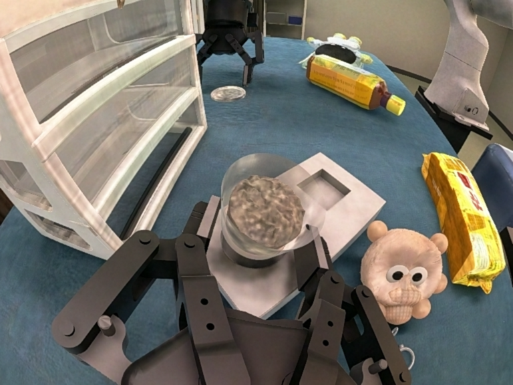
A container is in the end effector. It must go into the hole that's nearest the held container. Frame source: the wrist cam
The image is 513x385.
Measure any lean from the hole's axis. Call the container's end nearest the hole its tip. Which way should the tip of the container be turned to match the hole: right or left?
Right
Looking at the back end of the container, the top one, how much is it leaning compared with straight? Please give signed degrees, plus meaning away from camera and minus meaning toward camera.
-8.0°
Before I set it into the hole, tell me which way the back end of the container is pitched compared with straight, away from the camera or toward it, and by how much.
Toward the camera by 8.0°
